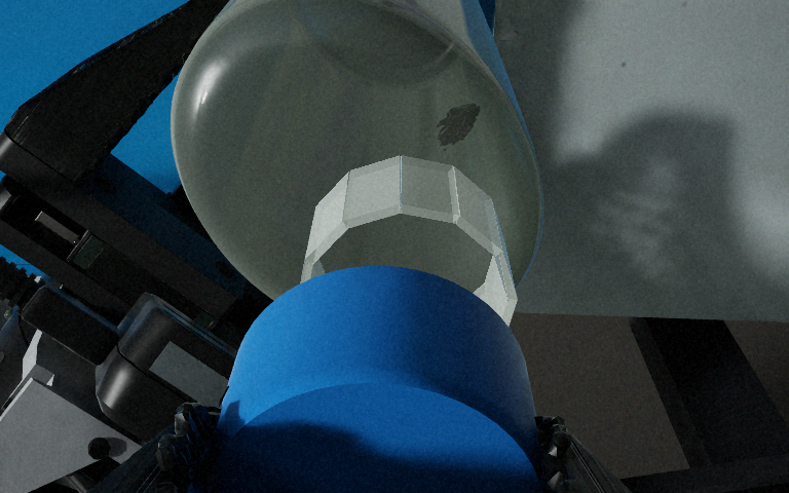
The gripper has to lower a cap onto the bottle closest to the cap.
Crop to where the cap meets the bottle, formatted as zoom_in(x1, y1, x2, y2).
zoom_in(180, 53, 620, 493)
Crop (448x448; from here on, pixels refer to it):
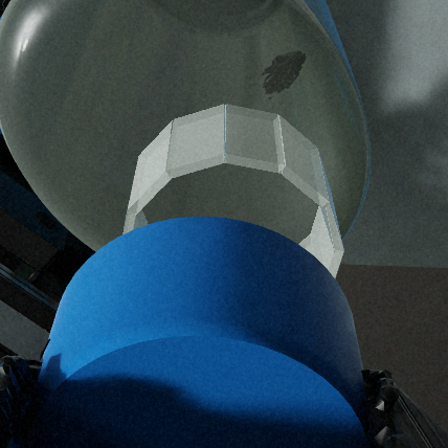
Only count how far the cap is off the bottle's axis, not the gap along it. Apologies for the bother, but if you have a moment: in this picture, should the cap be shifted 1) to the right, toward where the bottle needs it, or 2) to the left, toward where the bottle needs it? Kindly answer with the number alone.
1
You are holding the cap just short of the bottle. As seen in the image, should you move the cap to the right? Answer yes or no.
Yes
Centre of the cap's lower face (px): [204, 348]
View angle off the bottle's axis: 32.2°
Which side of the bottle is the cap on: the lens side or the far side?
the far side
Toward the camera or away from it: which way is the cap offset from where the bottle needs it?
Away
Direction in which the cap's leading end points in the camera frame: [0.02, -0.47, 0.88]
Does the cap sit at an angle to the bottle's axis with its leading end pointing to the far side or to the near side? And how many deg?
0.5° to the far side
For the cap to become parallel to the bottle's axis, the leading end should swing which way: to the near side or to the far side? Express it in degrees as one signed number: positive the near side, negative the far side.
0.5
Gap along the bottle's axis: 19 mm
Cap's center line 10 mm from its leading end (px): [202, 401]
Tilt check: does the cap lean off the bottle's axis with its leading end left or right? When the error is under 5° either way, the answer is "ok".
ok
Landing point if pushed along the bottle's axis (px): [207, 266]
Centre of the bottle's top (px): [230, 255]
